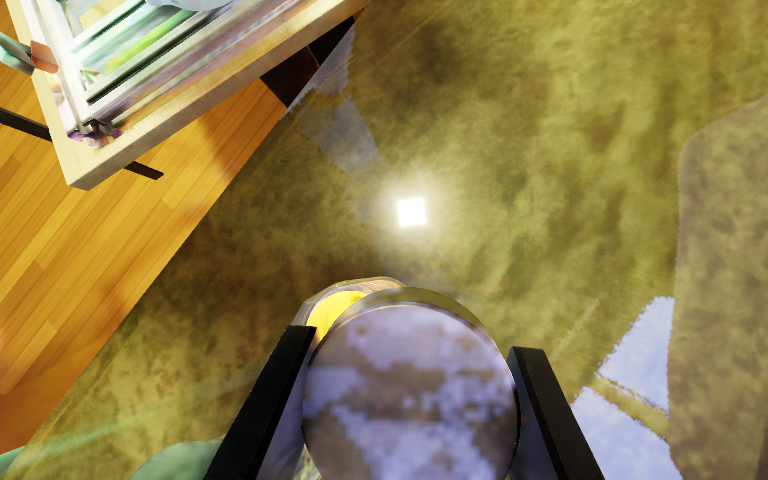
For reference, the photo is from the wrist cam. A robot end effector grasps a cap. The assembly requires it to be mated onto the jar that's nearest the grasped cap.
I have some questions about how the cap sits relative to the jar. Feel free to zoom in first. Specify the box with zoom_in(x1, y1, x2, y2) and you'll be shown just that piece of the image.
zoom_in(280, 40, 720, 480)
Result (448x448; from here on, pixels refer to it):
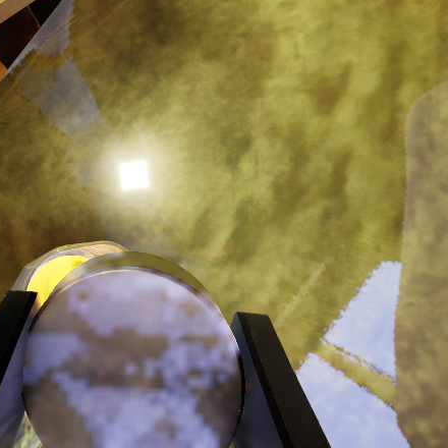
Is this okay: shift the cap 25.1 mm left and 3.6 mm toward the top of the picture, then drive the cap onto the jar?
Not yet. Swing the cap's rear end 4 degrees left and 9 degrees toward the top of the picture, pivoting on its leading end. Then make that move, and slide it straight on.
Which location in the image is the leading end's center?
(129, 350)
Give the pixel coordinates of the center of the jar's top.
(62, 311)
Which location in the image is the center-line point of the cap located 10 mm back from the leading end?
(126, 371)
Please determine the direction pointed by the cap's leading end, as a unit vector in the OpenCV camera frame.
[0.13, 0.00, 0.99]
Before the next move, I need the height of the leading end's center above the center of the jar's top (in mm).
27.1
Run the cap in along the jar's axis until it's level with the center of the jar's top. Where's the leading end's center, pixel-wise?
(140, 325)
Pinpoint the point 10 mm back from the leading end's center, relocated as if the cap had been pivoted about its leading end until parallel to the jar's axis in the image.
(123, 363)
